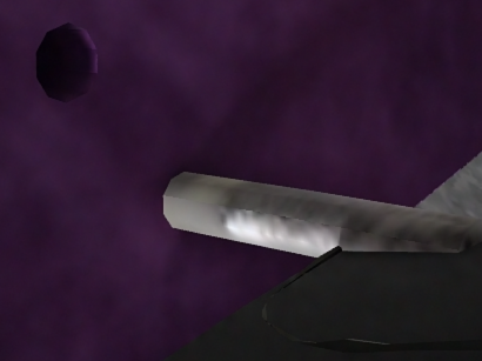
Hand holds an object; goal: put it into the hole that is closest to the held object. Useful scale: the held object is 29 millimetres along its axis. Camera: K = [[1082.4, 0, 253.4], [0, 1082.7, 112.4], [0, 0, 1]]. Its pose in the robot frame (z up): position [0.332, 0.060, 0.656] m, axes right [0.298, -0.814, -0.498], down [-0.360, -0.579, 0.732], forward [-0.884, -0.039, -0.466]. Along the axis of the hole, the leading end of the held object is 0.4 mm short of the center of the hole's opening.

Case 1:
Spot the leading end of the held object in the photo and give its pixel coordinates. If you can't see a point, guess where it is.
[184, 200]
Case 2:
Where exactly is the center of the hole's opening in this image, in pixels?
[67, 63]
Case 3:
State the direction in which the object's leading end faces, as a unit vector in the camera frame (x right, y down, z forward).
[-0.70, -0.07, 0.71]
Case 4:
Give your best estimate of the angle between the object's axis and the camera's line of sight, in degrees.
42°
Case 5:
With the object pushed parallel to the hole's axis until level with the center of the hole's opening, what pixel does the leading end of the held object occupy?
[181, 200]
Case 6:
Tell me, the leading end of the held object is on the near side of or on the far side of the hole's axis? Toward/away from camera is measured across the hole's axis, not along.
far side
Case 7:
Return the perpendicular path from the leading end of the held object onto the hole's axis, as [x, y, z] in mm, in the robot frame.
[10.8, 13.1, 0.6]
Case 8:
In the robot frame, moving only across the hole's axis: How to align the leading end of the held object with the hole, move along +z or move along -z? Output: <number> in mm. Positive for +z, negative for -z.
0.6
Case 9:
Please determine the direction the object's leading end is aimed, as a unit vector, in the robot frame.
[-0.81, 0.59, -0.03]
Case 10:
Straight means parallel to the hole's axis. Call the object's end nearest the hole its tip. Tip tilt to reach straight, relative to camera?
4° toward the camera.
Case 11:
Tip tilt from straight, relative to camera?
4° away from the camera.
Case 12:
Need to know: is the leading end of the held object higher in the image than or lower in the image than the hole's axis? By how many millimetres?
lower, 9.3 mm
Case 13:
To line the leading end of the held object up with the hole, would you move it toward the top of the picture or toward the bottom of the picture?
up
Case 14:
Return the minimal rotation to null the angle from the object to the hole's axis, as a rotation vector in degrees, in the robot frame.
[1, 1, -3]
